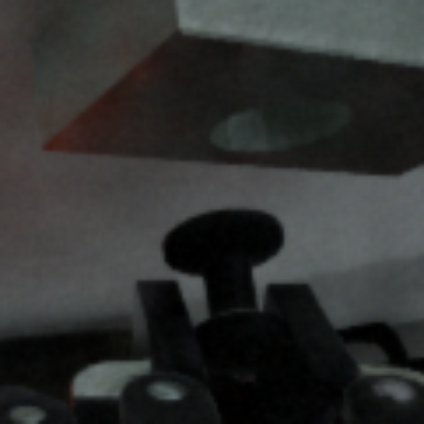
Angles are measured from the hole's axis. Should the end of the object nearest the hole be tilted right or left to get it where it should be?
right
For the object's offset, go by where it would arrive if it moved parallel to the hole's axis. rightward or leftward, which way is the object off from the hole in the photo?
leftward
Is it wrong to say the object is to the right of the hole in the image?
Yes
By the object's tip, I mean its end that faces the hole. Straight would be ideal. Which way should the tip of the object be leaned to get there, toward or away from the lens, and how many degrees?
Toward the lens, 12°
